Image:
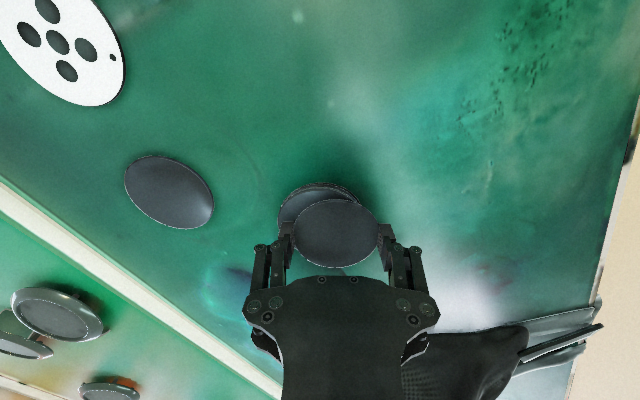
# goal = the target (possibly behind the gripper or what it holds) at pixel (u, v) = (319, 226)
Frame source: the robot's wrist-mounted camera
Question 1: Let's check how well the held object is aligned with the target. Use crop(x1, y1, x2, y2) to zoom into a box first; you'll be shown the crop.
crop(220, 140, 410, 330)
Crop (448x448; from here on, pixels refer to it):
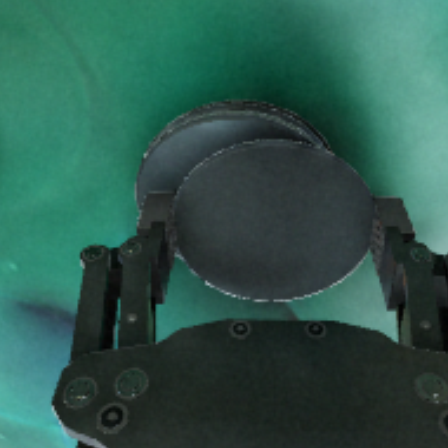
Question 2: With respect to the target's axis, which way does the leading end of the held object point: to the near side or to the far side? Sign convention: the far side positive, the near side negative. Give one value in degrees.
1
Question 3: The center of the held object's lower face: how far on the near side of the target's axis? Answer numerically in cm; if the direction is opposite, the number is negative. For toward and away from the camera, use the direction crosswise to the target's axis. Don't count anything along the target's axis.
-0.5
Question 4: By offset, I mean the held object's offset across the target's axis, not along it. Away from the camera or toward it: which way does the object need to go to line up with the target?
toward
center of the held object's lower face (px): (272, 224)
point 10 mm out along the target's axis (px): (233, 224)
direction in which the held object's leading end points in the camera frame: [0.03, -0.53, 0.85]
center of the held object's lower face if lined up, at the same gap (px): (234, 212)
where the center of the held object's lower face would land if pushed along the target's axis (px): (272, 216)
